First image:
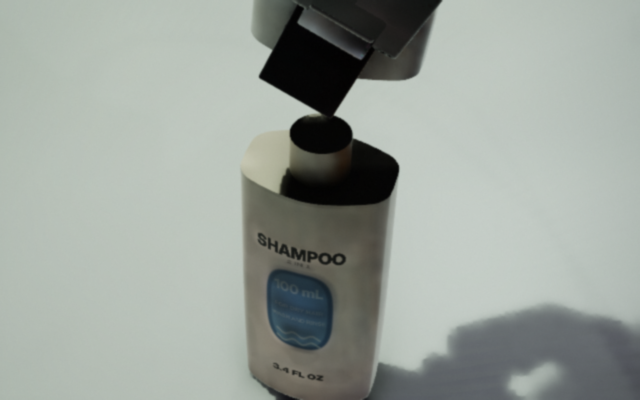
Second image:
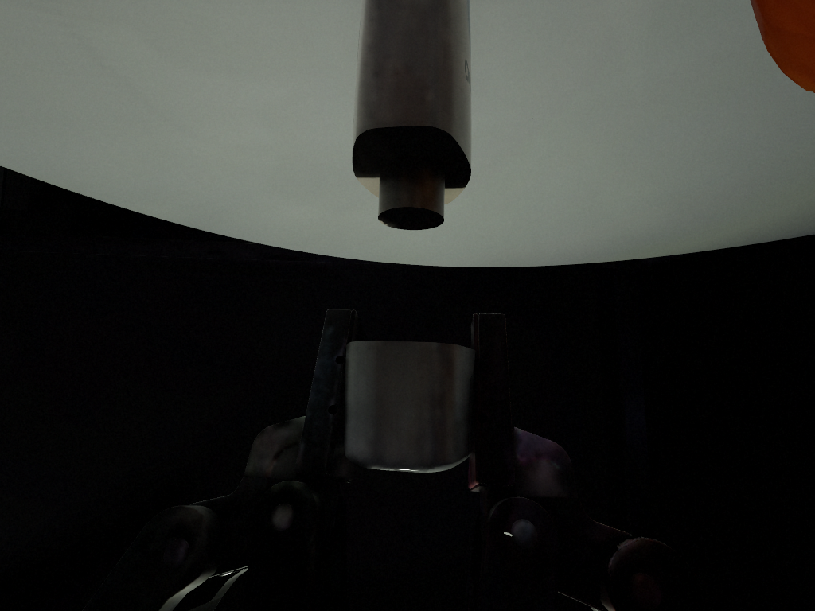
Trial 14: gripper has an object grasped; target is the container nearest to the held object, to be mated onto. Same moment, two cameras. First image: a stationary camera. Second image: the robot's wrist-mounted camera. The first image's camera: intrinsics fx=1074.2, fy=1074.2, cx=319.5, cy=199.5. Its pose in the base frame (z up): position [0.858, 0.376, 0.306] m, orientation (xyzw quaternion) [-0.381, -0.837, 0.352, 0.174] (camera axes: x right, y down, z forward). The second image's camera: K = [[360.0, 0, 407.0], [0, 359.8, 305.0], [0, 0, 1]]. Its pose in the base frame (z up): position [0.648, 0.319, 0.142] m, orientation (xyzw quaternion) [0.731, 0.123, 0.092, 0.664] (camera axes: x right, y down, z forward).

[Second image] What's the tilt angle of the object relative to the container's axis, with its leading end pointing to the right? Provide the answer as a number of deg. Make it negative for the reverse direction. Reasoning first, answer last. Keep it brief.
Leading end at (413, 351)
20 mm back along its center line: (410, 435)
If it were straight, that would be at (411, 433)
The difference has a component of 0.3 px to the left
At about 4.15 px/mm, that's 0.3 / 4.15 = 0.1 mm
Its tail end leans asin(0.1 / 20) = 0° that way
So: 0
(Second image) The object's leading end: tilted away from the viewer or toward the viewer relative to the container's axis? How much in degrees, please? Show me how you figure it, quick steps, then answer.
Leading end at (413, 351)
20 mm back along its center line: (410, 435)
If it were straight, that would be at (411, 433)
The difference has a component of 2.3 px toward the viewer
At about 1.07 px/mm, that's 2.3 / 1.07 = 2.1 mm
Its tail end leans asin(2.1 / 20) = 6° that way, so its leading end points away from the viewer
So: 6 degrees away
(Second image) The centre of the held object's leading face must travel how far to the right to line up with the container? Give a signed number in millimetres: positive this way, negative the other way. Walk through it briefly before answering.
Leading end at (413, 351), container at (411, 220)
Gap along the axis ≈ 35.3 mm
Pushed straight on, it lands at (416, 213)
Its miss has a component of 5.7 px to the right
Scale that way ≈ 3.76 px/mm
Offset = 5.7 / 3.76 = 1.5 mm
So: -1.5
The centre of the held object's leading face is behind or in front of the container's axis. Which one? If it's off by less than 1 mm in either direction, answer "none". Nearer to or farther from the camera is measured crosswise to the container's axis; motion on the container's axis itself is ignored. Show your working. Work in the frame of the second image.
The second image: leading end at (413, 351), container at (411, 220)
The first image: leading end at (339, 37), container at (321, 133)
Let g be the gap along the axis, d the offset away from the second image's camera, and s the offset to the right in the second image
s ≈ 1.5 mm
In the second image it looks 31.8 mm out along the axis: 0.95 g + 0.33 d = 31.8
In the first image it looks 4.1 mm across the axis (right is positive): -0.93 d - 0.36 s = 4.1
Solving: g = 35.2 mm, d = -5.0 mm
So: In front
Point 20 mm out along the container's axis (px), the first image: (322, 76)
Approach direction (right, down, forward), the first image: [-0.02, 0.72, 0.69]
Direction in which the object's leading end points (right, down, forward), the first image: [-0.12, 0.69, 0.71]
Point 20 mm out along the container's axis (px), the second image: (408, 292)
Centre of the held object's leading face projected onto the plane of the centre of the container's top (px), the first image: (335, 140)
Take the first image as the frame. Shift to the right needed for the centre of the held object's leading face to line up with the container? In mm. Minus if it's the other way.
-4.1
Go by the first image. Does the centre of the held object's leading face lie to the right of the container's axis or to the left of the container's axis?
Right
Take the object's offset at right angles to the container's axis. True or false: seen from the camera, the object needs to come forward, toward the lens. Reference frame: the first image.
False
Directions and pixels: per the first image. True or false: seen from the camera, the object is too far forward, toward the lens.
True
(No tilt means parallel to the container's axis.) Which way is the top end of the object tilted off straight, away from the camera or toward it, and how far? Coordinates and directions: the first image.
Toward the camera, 2 degrees
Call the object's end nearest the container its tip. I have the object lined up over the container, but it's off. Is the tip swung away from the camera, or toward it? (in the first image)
Away from the camera.
